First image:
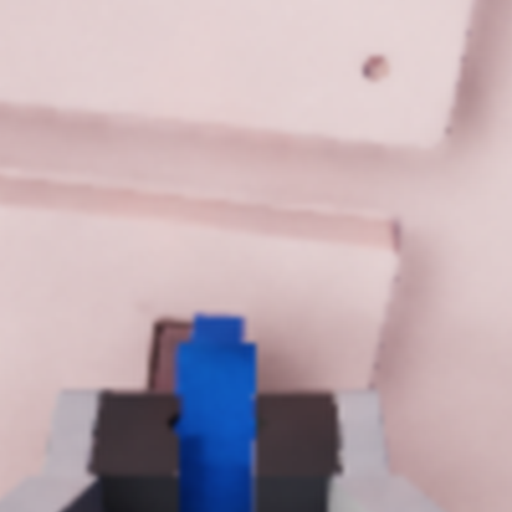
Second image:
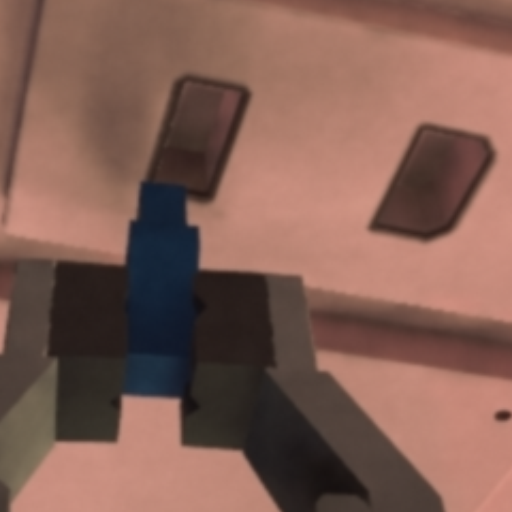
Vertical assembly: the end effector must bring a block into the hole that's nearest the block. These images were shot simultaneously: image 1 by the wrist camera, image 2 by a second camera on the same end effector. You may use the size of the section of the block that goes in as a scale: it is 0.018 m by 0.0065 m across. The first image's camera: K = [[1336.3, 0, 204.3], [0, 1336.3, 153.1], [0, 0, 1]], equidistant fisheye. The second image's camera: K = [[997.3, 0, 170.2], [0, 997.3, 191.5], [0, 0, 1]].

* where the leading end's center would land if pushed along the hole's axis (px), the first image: (219, 334)
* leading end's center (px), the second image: (157, 225)
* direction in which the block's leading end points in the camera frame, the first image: [0.03, -0.41, 0.91]
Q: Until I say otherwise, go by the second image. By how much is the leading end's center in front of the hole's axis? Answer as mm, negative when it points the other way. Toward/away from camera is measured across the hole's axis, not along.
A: -8.6
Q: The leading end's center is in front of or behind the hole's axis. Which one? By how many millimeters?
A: 8.6 mm behind
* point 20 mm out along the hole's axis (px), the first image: (181, 487)
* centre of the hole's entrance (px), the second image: (196, 142)
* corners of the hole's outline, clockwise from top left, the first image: (161, 326), (225, 333), (208, 445), (148, 439)
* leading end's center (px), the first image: (219, 373)
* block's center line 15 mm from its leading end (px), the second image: (157, 308)
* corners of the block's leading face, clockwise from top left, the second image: (140, 181), (186, 184), (173, 265), (131, 263)
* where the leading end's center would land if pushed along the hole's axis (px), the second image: (158, 187)
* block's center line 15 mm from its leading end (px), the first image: (216, 442)
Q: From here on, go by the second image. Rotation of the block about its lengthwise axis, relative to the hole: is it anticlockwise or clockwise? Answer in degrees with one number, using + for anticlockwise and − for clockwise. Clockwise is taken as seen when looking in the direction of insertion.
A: 8
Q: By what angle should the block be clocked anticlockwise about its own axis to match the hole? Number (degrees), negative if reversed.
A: -8
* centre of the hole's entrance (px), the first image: (185, 387)
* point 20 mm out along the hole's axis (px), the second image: (200, 238)
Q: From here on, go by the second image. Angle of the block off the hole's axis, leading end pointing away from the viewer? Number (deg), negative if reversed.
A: -5
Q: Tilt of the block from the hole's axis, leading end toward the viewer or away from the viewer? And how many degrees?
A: 5 degrees toward
